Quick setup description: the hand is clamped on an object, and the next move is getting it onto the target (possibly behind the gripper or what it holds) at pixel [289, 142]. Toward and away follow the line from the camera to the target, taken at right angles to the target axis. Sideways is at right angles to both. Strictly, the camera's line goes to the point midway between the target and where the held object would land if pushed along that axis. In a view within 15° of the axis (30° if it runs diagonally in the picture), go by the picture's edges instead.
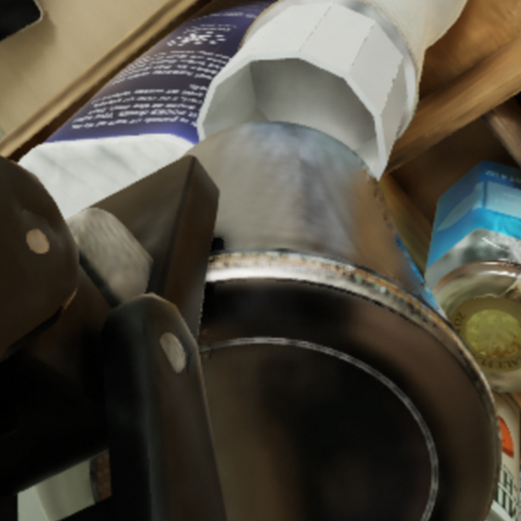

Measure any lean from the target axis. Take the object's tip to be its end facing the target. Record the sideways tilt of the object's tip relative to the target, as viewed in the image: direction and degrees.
Left, 13.5°
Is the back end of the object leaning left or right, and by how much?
Right, 13.5°
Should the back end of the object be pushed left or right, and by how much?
Left, 13.5°
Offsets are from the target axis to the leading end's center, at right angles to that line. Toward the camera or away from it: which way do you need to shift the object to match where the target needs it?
Toward
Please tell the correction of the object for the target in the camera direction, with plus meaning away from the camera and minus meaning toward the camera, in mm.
-11 mm
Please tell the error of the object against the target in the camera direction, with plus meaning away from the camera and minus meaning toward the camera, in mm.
+11 mm
